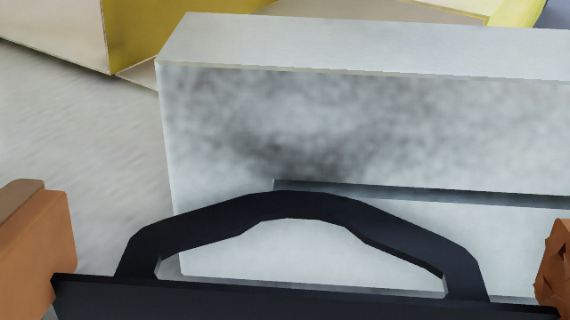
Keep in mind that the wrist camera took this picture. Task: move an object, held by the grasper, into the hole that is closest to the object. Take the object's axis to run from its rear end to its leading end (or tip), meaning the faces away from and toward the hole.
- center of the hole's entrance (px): [427, 194]
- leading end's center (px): [304, 194]
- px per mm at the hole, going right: 6.2
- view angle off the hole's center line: 40°
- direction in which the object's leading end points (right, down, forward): [0.07, -0.60, 0.80]
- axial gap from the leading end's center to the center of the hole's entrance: 1.5 mm
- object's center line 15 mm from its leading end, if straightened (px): [301, 260]
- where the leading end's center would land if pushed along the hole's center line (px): [304, 188]

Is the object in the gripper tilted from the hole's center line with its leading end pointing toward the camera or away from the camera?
toward

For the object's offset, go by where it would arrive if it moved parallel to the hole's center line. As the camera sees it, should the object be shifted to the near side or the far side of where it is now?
the far side

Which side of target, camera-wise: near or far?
Near.

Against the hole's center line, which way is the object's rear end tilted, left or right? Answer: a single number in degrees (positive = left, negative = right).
1

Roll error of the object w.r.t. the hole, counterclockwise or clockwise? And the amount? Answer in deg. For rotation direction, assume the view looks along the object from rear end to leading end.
0°
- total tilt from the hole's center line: 2°
